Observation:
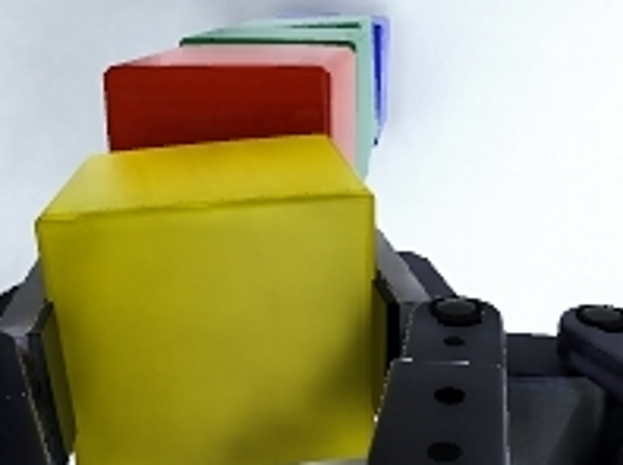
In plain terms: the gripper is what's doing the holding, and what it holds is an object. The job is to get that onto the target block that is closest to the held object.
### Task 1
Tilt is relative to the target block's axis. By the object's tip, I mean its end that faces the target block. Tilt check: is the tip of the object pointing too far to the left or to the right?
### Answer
left

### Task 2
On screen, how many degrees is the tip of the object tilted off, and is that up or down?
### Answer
3°, down

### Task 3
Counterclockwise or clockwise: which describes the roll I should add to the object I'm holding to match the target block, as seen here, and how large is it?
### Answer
Clockwise, 3°.

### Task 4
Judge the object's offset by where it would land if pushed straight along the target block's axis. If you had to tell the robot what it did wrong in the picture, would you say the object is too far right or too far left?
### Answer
I'd say it's too far right.

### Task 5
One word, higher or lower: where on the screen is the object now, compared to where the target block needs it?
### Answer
lower
